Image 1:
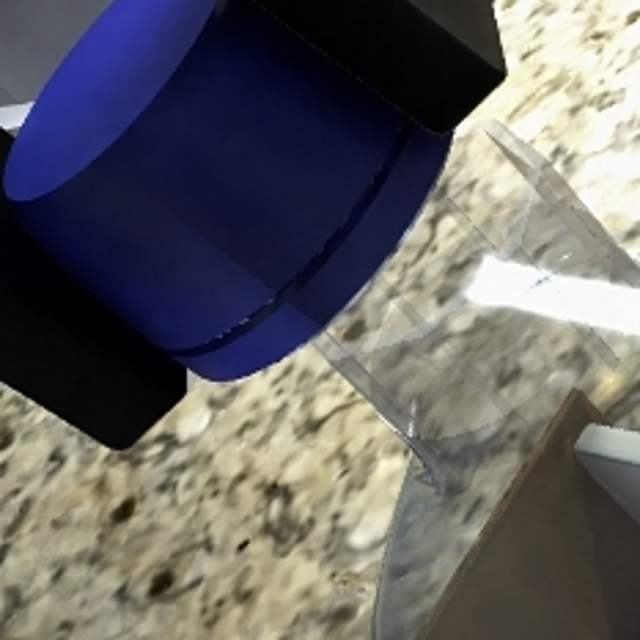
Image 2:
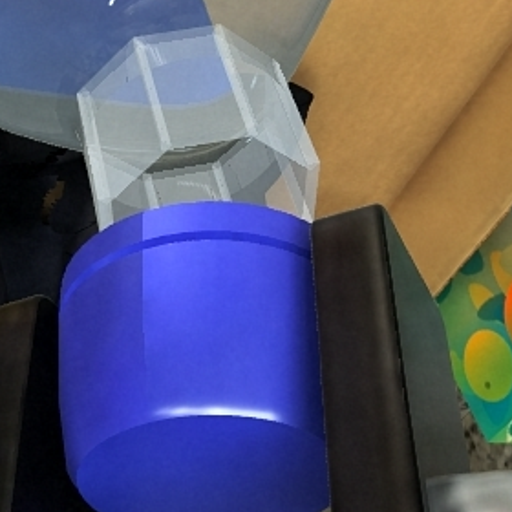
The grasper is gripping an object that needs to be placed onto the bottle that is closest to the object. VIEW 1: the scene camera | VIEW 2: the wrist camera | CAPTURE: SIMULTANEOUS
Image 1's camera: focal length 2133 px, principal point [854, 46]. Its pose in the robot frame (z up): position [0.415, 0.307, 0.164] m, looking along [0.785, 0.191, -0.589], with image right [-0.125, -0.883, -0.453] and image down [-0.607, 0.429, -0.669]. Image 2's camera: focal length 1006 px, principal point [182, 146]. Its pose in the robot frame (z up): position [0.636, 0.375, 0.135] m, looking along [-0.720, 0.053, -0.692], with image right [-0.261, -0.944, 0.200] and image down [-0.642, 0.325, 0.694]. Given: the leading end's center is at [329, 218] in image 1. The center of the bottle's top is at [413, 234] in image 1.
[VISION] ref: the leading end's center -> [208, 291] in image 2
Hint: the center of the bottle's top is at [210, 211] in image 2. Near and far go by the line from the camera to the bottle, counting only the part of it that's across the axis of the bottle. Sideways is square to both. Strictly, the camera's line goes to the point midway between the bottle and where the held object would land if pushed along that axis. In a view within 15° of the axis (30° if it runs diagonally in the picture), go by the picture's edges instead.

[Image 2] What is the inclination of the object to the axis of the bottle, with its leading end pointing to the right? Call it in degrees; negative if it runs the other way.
11.7

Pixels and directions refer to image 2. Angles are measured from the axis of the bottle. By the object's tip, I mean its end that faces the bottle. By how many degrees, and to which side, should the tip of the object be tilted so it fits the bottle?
11.7° to the left

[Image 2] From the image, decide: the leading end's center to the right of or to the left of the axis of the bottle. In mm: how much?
3 mm left

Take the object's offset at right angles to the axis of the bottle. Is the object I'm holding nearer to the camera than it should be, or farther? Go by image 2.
It's farther than it should be.

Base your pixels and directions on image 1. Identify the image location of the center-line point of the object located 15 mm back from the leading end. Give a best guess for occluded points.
[184, 111]

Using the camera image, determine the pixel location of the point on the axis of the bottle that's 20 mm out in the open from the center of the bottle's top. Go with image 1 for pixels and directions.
[267, 77]

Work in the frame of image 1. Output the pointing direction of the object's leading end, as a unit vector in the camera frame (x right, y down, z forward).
[0.63, 0.59, 0.51]

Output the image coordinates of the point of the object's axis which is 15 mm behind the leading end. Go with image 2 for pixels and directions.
[210, 418]

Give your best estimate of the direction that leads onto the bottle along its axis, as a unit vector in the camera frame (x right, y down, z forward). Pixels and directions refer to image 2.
[-0.20, -0.69, 0.69]

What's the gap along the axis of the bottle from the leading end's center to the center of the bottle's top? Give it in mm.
8 mm

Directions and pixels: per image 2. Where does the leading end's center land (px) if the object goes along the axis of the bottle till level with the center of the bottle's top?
[193, 237]

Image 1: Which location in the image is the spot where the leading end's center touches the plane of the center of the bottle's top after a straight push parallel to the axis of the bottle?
[383, 274]
